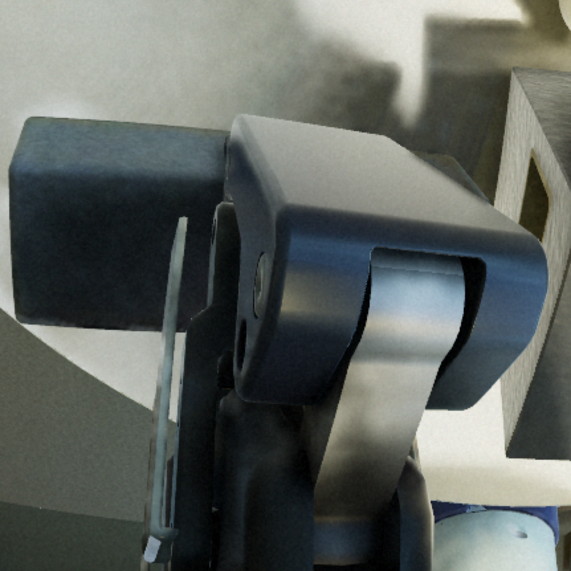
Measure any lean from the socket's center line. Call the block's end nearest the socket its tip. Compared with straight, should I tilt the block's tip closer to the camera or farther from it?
Closer to the camera.

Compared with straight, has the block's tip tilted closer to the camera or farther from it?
Farther from the camera.

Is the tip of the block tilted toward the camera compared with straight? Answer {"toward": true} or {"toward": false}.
{"toward": false}

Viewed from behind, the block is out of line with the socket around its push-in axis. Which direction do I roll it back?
Counterclockwise

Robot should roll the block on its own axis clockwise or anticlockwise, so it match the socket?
anticlockwise

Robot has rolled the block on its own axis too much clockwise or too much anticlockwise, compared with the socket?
clockwise
